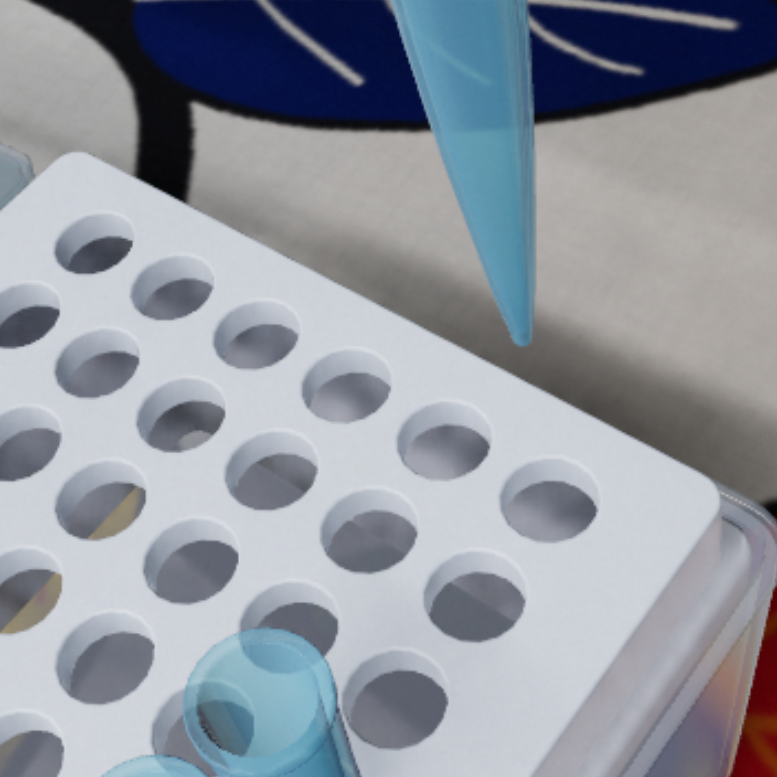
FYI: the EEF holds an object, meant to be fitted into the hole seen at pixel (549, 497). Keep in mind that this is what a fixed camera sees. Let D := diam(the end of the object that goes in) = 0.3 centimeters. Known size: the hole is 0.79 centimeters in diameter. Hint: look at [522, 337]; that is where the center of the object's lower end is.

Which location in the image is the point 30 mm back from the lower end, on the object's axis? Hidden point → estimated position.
[481, 112]
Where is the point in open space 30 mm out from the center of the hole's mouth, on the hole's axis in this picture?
[532, 260]
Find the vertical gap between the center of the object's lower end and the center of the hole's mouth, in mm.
17.0 mm
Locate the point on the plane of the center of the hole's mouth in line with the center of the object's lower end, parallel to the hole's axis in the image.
[533, 460]
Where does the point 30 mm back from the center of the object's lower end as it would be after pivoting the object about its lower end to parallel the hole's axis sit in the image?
[496, 25]
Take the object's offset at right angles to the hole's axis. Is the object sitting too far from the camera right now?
Yes
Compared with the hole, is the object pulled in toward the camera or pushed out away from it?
Pushed out
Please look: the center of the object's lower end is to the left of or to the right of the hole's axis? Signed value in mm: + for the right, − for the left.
-1.1
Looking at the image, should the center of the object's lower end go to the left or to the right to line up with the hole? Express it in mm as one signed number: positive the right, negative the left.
1.1
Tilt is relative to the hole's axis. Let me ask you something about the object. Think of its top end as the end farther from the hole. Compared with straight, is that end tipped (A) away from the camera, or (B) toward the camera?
B
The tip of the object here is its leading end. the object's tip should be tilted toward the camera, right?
yes
